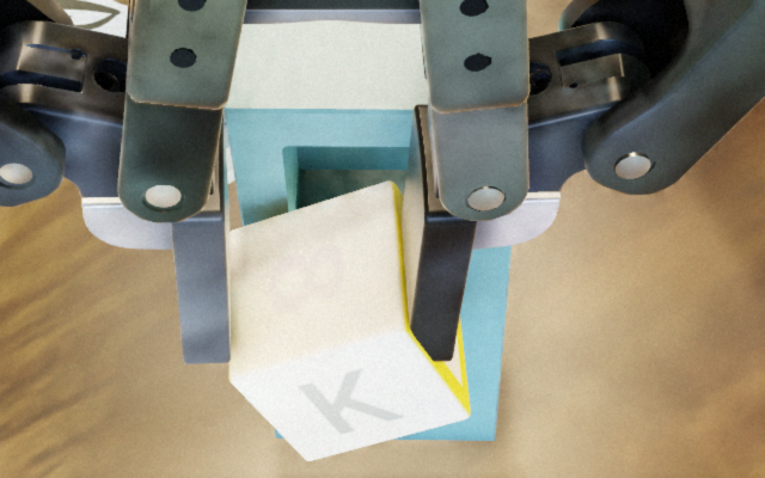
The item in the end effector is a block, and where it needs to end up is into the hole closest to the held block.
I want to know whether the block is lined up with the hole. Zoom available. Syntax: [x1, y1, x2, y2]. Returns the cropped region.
[150, 70, 550, 470]
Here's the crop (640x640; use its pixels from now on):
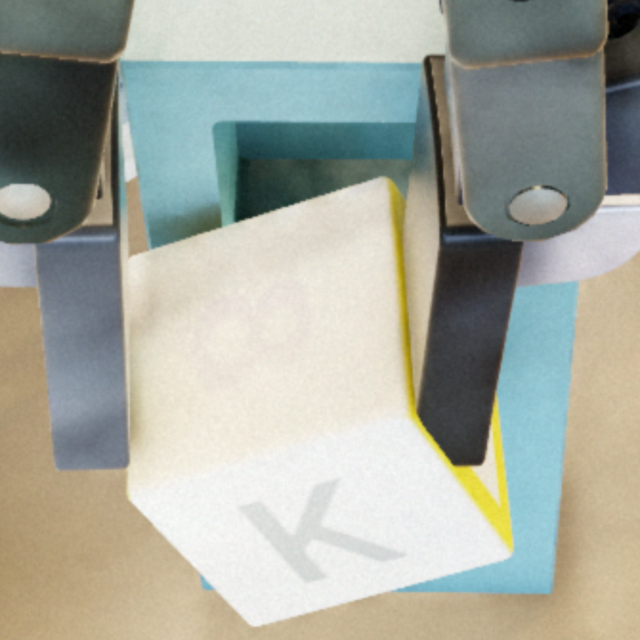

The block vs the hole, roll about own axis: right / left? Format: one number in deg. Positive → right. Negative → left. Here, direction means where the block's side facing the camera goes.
-21.8

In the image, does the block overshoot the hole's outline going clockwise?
No.

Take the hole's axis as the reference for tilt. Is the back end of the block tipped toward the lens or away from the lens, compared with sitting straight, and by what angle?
Toward the lens, 3.2°

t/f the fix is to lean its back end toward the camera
false

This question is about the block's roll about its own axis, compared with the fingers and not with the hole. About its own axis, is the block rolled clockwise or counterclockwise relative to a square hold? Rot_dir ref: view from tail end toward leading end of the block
Counterclockwise

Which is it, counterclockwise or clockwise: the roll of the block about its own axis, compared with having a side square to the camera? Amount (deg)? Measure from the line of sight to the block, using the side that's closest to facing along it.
Counterclockwise, 22.0 deg

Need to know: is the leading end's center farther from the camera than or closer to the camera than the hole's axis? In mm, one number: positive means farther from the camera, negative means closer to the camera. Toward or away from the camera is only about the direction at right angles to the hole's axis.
8.9

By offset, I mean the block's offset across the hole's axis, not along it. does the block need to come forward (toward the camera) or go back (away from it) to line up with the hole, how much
forward, 8.9 mm
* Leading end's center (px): [311, 289]
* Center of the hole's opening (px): [369, 211]
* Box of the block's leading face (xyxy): [121, 169, 492, 397]
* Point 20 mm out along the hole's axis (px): [364, 378]
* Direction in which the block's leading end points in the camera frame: [-0.06, -0.79, 0.61]
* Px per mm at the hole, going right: 9.8
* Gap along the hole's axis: 3.9 mm
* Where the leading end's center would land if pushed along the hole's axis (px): [312, 258]
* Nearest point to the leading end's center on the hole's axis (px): [368, 242]
